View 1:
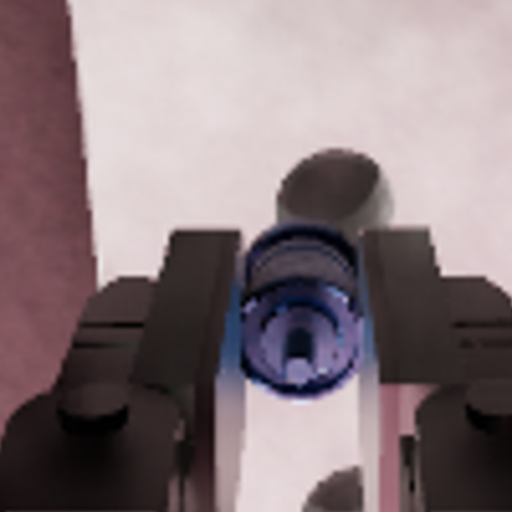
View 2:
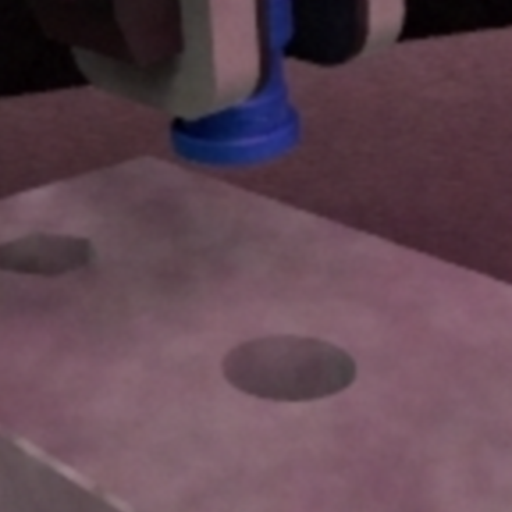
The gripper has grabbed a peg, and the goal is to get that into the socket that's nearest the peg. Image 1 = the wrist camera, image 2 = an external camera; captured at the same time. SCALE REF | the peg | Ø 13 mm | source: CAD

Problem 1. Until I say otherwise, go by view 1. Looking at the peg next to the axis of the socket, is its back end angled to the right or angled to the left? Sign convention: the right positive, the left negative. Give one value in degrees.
-6
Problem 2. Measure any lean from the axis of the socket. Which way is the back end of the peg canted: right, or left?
It's canted left.
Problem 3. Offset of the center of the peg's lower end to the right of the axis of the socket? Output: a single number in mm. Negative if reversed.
-5.6
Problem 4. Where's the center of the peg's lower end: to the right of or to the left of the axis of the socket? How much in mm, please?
left, 5.6 mm
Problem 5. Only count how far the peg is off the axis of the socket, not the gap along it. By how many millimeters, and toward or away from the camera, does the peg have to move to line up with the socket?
3.7 mm away from the camera.
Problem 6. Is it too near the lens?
Yes
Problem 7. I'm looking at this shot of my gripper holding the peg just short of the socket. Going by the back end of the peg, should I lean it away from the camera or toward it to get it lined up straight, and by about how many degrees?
Away from the camera, 3°
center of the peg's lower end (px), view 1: [302, 276]
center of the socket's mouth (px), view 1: [335, 206]
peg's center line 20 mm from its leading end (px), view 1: [298, 359]
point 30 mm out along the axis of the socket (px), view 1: [369, 310]
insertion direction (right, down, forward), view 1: [-0.11, -0.21, 0.97]
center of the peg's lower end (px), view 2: [236, 141]
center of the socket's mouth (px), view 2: [288, 366]
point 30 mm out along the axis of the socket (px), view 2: [297, 93]
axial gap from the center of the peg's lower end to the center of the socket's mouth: 25.6 mm
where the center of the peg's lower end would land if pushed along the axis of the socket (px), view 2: [230, 378]
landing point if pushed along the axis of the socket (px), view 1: [282, 191]
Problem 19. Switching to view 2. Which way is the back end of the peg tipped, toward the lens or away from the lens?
Toward the lens
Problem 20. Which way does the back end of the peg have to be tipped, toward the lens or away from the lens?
Away from the lens
